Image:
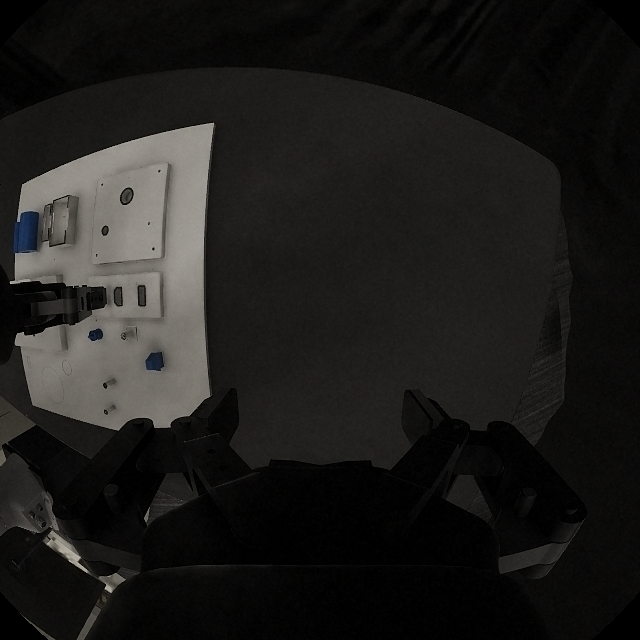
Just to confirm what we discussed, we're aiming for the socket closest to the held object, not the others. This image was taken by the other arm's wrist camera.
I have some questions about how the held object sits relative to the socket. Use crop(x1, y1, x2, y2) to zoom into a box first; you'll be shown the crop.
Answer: crop(60, 270, 160, 370)
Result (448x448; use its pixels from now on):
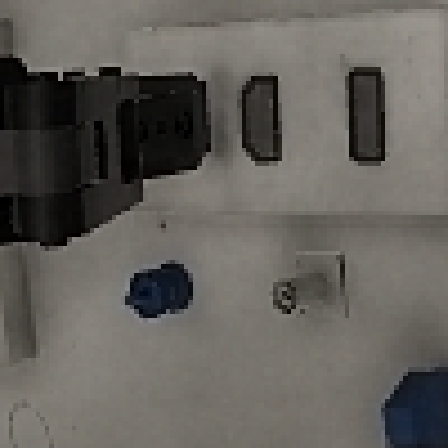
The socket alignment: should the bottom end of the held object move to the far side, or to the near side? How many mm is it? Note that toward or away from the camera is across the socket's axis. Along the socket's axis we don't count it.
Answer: far side, 5 mm
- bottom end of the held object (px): (197, 116)
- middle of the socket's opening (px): (260, 119)
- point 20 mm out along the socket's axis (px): (212, 125)
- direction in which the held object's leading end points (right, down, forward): [0.00, -0.16, 0.99]
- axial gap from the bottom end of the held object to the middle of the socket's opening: 31 mm
